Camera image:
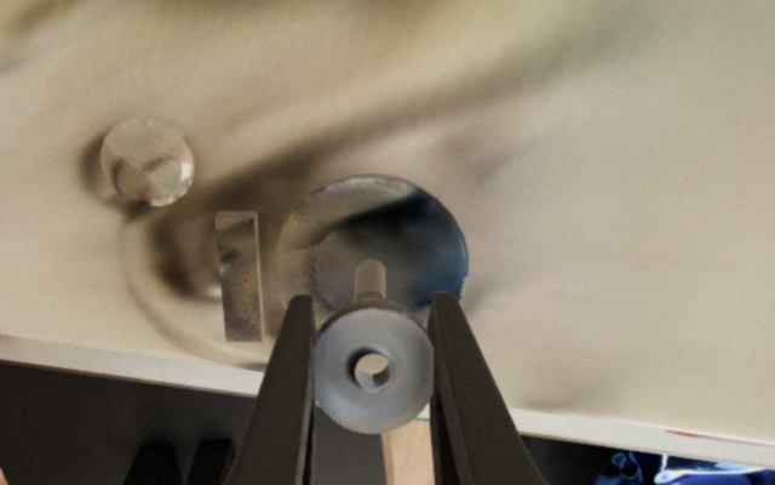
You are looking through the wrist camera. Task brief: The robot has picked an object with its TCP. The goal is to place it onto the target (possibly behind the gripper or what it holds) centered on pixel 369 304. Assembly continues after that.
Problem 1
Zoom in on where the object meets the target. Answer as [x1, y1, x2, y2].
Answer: [270, 260, 440, 430]
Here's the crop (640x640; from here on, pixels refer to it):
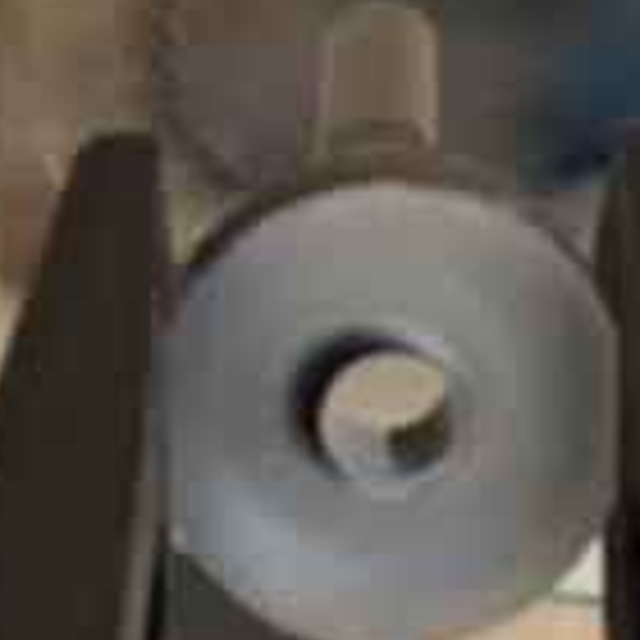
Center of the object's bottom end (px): (385, 365)
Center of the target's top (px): (376, 168)
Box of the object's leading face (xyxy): [158, 145, 609, 580]
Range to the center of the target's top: 12.6 cm
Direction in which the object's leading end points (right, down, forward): [-0.06, -0.13, 0.99]
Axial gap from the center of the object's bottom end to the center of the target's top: 4 mm
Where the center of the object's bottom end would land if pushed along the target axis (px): (386, 313)

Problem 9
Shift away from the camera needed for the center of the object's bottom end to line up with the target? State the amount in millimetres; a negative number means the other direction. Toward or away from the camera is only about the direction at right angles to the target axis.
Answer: -8

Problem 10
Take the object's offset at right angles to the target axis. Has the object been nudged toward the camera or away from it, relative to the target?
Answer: Away from it

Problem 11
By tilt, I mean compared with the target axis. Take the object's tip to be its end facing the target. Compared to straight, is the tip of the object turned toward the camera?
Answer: No

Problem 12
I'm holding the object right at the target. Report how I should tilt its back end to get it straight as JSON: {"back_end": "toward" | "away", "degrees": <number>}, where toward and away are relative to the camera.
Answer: {"back_end": "away", "degrees": 18}
